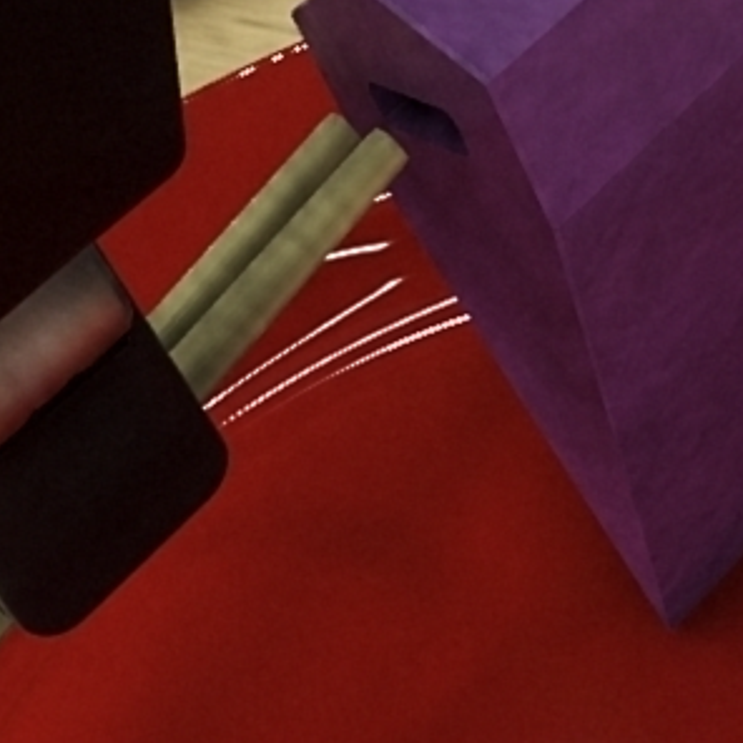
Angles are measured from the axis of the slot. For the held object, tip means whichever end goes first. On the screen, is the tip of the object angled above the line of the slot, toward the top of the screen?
Yes

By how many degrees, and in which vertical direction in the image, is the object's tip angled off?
8° up

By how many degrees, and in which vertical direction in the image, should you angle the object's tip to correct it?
8° down

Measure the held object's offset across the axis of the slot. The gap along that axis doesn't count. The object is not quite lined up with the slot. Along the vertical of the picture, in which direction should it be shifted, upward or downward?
Downward

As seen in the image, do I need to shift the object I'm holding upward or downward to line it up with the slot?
downward

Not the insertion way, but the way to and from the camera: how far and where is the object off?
1 mm too far from the camera

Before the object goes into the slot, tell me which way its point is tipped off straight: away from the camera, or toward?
Toward

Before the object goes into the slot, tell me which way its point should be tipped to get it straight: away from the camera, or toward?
Away

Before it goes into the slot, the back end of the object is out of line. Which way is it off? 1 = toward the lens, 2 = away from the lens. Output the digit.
2
